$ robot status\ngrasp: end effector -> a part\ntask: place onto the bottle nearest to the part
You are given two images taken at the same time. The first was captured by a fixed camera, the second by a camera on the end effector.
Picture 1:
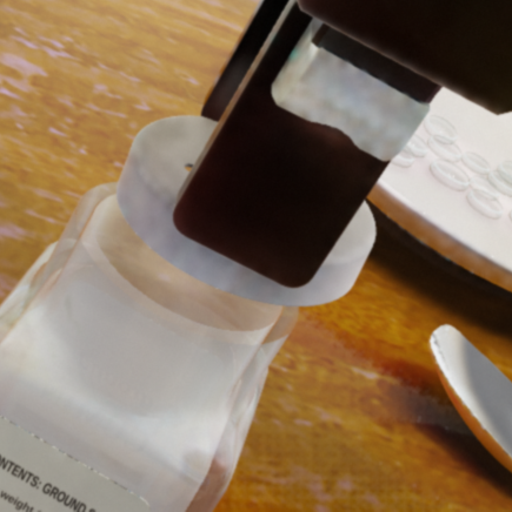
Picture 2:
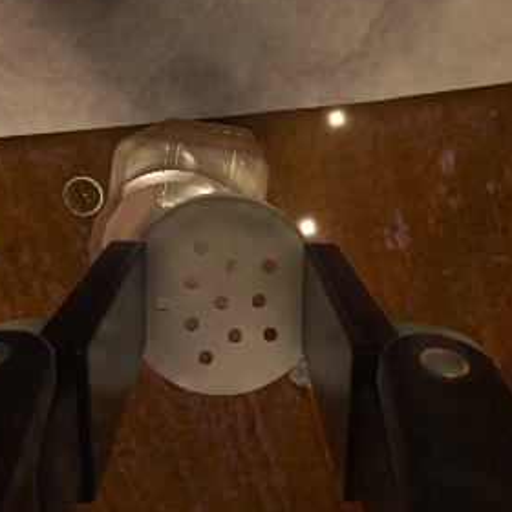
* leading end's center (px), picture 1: [237, 227]
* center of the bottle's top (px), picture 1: [189, 258]
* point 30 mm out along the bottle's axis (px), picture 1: [284, 96]
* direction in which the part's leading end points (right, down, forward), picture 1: [-0.33, 0.83, 0.44]
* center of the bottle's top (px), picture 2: [174, 253]
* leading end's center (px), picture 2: [223, 284]
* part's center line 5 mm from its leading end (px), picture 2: [222, 291]
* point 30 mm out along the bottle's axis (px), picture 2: [151, 324]
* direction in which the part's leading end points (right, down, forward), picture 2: [-0.02, -0.05, 1.00]
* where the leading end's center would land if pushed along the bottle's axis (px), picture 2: [223, 278]
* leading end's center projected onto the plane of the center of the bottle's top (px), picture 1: [229, 241]

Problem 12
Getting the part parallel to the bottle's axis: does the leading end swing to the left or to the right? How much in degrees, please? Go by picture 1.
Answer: 6.6° left

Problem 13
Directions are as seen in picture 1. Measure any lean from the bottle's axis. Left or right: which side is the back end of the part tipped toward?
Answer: Left

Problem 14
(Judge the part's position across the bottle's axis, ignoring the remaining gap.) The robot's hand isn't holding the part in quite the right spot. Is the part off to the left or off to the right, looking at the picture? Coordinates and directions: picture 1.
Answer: It's off to the right.

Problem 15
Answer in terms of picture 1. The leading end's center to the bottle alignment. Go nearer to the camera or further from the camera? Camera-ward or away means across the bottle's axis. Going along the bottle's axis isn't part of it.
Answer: nearer

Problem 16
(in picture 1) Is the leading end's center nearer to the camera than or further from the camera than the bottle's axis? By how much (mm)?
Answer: 11.6 mm further

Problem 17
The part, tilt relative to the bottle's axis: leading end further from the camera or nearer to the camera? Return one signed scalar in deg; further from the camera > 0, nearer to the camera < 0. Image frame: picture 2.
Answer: 6.6

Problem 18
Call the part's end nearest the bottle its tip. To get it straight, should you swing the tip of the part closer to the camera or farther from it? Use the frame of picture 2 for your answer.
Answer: closer

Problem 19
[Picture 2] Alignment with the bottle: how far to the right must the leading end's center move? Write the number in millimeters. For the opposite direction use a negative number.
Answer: -11.6

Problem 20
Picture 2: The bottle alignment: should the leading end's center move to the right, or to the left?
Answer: left

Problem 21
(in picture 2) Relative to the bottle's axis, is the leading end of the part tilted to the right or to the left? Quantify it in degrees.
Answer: 1.3° right
